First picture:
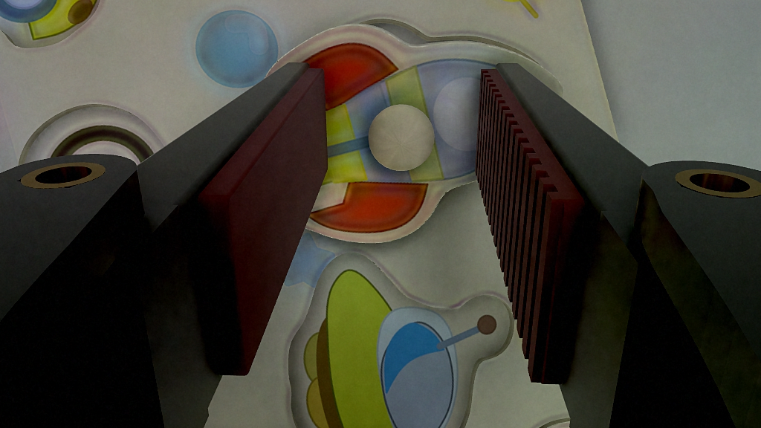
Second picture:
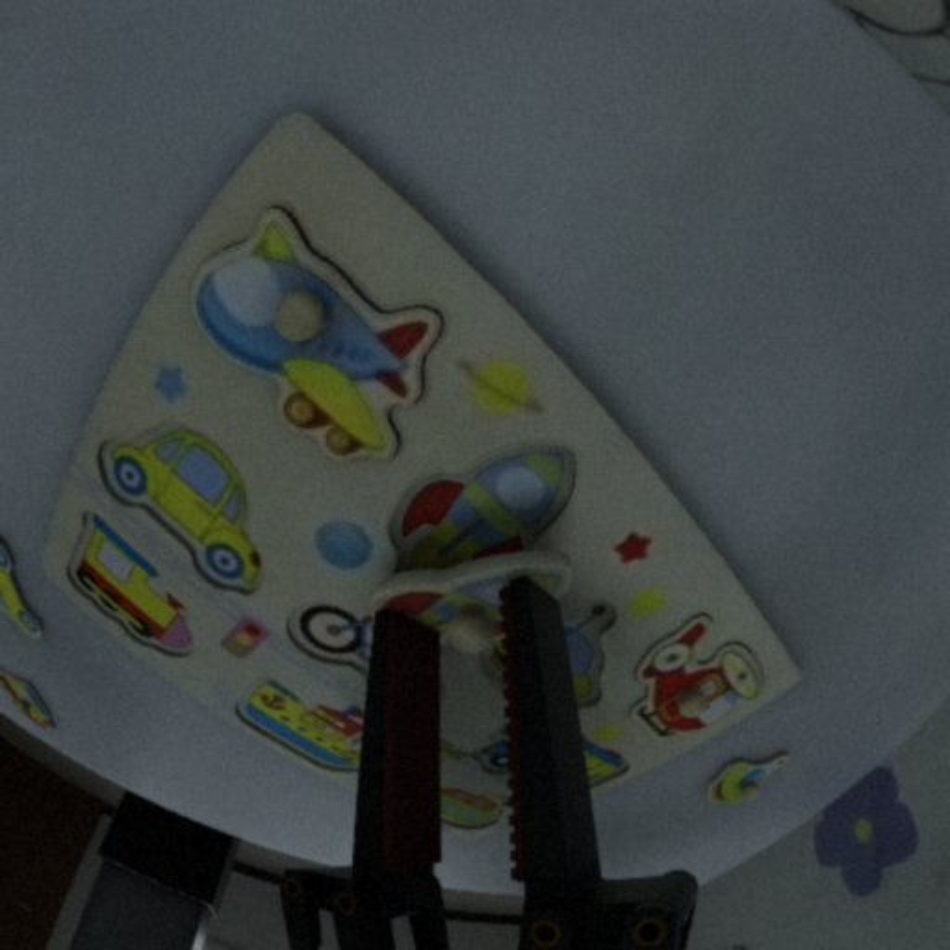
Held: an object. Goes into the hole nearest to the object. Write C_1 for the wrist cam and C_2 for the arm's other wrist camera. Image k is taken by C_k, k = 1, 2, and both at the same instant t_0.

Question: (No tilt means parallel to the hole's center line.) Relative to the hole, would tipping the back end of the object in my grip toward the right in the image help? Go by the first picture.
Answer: Yes
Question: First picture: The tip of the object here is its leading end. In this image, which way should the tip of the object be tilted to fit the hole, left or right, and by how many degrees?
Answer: Left, 10.6 degrees
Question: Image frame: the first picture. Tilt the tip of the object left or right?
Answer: Left
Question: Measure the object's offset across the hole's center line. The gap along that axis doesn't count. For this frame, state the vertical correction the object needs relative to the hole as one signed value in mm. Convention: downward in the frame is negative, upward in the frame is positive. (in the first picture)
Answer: +8.5 mm
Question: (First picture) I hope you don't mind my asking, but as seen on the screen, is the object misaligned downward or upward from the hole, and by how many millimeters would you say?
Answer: Downward, 8.5 mm
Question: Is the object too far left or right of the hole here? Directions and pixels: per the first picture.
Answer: left
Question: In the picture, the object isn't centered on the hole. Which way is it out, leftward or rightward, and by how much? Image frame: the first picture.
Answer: Leftward, 9.1 mm
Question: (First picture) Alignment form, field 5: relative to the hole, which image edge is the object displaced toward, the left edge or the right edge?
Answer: Left edge
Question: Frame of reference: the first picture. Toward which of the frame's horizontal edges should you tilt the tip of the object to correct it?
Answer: Toward the bottom edge
